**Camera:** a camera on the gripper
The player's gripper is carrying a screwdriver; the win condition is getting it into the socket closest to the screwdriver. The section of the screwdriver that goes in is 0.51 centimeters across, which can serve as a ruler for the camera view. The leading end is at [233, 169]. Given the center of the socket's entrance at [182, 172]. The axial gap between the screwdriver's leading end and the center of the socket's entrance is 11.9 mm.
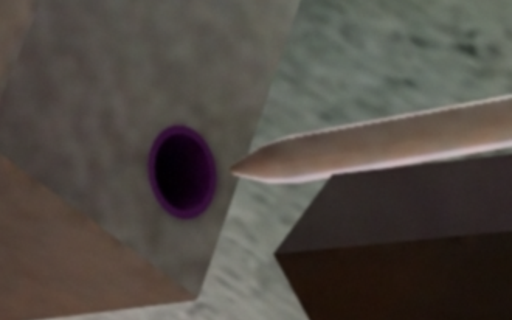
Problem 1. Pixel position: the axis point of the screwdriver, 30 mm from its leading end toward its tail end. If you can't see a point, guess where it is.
[460, 130]
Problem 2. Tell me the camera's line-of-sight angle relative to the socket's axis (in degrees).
46.3°
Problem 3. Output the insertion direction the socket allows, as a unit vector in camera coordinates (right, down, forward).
[-0.87, 0.14, 0.47]
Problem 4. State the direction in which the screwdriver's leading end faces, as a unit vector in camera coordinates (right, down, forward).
[-0.88, 0.15, 0.45]
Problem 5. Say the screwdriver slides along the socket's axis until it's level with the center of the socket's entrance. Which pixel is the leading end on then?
[151, 182]
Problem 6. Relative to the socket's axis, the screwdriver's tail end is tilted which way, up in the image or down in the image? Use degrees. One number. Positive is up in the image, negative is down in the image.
0.6
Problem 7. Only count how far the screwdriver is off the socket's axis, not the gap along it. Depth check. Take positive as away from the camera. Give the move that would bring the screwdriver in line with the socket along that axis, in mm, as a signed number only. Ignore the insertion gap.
+5
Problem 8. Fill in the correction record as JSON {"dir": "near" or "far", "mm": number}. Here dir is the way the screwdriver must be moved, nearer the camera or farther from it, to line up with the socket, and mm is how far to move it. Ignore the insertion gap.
{"dir": "far", "mm": 5}
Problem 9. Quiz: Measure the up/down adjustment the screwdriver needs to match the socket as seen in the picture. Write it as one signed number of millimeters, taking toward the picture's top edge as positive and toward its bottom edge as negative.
+1 mm
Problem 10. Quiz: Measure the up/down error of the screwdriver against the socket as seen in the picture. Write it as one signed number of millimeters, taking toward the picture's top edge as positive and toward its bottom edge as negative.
-1 mm
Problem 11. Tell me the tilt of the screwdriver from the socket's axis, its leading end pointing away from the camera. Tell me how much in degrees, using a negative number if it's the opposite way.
-1.2
